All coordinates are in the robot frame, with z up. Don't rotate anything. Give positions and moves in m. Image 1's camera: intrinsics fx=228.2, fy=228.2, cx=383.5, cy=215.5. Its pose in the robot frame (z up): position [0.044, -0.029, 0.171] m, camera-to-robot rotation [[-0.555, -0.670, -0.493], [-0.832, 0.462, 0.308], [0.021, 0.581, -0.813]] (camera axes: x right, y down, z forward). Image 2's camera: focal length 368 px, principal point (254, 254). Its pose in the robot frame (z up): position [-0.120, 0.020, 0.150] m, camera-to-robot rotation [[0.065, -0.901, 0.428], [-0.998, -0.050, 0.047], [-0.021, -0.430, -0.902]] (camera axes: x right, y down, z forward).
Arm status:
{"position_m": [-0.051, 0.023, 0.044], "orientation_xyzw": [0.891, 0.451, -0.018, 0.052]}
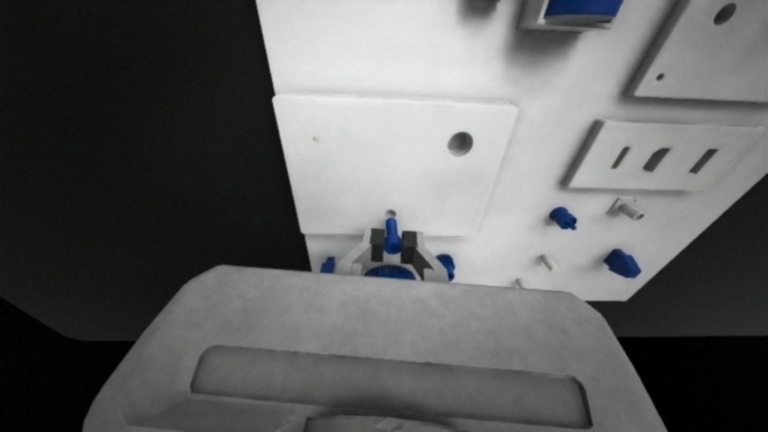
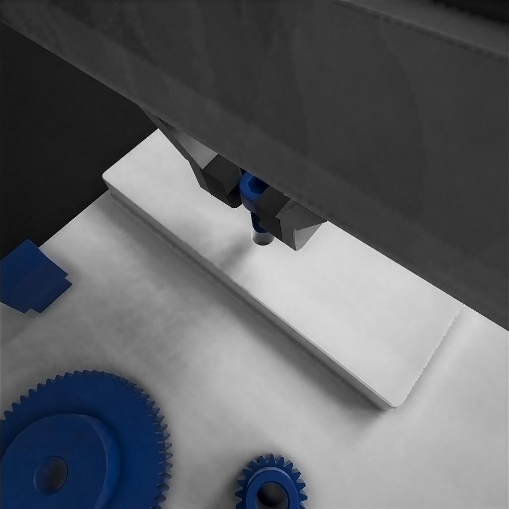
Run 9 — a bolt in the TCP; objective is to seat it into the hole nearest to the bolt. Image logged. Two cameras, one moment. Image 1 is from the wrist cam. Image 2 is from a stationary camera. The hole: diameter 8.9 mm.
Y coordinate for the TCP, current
0.023

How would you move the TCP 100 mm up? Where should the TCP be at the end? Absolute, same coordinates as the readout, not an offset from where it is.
[-0.051, 0.023, 0.144]

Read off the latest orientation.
[0.891, 0.451, -0.018, 0.052]

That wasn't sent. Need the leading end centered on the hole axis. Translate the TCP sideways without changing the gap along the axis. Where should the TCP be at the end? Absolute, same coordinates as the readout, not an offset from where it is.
[-0.051, 0.023, 0.044]
